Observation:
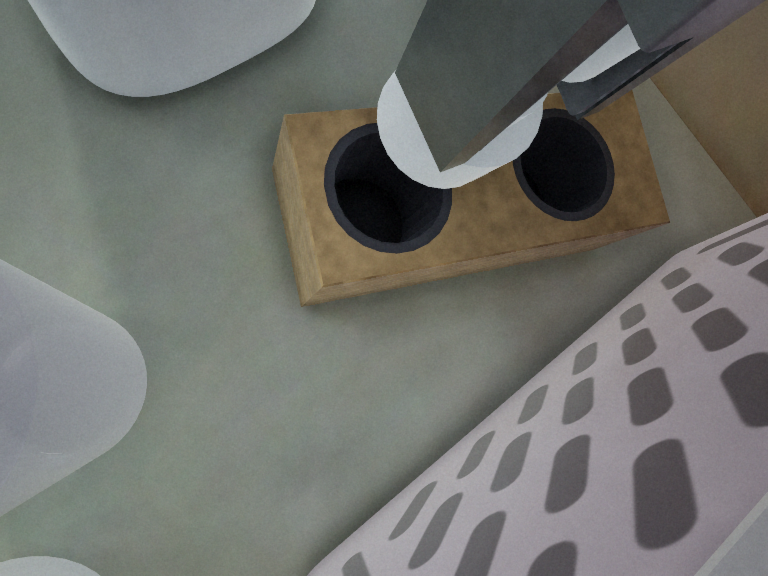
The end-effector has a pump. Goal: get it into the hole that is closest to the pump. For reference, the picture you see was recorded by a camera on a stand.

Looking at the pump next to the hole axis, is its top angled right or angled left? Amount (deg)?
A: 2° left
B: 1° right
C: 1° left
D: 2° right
D

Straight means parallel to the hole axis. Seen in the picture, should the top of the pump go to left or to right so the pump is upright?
left

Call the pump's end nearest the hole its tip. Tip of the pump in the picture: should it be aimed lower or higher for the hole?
lower

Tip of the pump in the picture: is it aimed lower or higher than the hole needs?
higher

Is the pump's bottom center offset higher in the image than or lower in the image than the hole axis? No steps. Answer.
Higher

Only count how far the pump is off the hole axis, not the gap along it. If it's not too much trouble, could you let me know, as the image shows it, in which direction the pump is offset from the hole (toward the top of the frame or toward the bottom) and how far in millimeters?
Toward the top of the frame, 3 mm

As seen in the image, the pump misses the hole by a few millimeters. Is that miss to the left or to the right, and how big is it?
To the right, 2 mm

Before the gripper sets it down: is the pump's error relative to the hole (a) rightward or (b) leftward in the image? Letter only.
a
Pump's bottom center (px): (438, 124)
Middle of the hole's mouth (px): (390, 186)
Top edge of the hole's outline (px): (390, 132)
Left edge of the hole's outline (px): (333, 180)
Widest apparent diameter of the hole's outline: 116 px
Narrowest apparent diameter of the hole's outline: 103 px
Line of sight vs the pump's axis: 33°
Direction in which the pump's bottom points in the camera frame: [-0.31, 0.09, 0.95]
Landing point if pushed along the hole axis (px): (396, 174)
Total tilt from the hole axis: 5°
